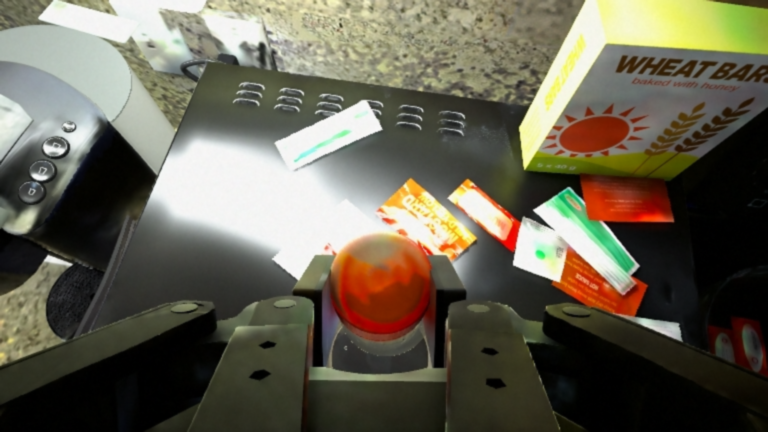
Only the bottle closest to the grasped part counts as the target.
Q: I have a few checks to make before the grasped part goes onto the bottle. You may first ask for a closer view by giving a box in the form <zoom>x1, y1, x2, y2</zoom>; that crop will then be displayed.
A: <zoom>280, 230, 460, 410</zoom>
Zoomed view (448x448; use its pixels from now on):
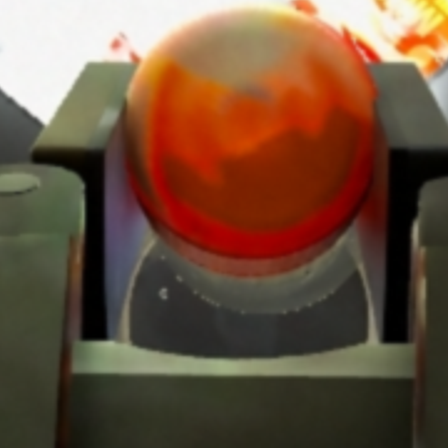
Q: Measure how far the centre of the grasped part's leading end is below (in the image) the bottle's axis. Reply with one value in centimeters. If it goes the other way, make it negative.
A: 0.0
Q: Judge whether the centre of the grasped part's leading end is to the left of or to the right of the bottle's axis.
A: Left
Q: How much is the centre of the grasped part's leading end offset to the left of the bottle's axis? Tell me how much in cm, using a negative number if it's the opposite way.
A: 0.2
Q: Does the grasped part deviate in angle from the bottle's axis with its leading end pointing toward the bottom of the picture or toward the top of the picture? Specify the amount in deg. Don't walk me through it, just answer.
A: Up, 3 degrees
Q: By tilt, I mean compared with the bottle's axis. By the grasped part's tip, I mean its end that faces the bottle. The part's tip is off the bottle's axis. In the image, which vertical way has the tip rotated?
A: Up
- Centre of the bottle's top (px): [263, 189]
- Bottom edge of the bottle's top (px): [263, 314]
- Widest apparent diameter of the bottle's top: 238 px
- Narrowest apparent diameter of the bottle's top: 234 px
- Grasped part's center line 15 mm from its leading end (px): [252, 126]
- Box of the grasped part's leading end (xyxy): [130, 37, 371, 278]
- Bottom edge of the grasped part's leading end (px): [250, 278]
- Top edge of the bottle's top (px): [263, 75]
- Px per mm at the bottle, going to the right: 7.2
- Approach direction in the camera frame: [-0.02, 0.41, 0.91]
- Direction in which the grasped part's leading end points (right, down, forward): [-0.02, 0.36, 0.93]
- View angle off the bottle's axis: 12 degrees
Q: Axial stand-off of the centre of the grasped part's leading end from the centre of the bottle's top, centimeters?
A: Hard to tell from nearly end-on: about 0.7 to 2.3 cm. A look from the side would help.
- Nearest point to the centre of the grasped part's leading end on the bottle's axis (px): [266, 154]
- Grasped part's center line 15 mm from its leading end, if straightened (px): [252, 119]
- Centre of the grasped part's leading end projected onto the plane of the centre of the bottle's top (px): [249, 188]
